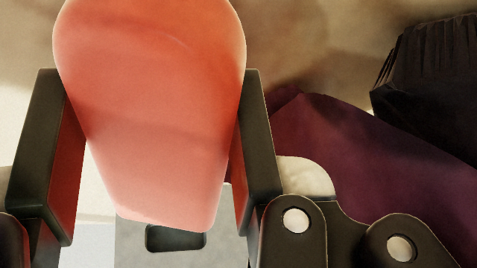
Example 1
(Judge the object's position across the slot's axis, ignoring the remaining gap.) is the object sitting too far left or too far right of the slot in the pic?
too far left
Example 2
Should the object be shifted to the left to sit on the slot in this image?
No
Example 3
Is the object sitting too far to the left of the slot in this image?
Yes
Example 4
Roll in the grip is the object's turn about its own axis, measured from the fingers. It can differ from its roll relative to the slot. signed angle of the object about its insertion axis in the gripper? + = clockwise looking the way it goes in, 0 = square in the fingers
+14°
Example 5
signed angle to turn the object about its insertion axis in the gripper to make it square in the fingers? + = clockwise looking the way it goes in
-14°
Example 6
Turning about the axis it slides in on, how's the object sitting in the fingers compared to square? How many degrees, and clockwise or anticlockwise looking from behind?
14 degrees clockwise
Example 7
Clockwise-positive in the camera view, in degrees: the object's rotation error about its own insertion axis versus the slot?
14°
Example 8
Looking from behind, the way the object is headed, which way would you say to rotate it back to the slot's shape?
Counterclockwise.
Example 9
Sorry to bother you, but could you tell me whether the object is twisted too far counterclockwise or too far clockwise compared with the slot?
Clockwise
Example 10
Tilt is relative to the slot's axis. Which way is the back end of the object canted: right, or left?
It's canted left.
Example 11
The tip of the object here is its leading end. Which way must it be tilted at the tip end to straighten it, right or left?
left
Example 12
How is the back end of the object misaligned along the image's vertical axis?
Tilted up
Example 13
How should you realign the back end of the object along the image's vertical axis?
Tilt it down
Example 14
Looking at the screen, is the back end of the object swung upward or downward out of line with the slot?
upward
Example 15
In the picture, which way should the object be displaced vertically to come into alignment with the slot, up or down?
Down
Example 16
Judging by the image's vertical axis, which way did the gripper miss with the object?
Up
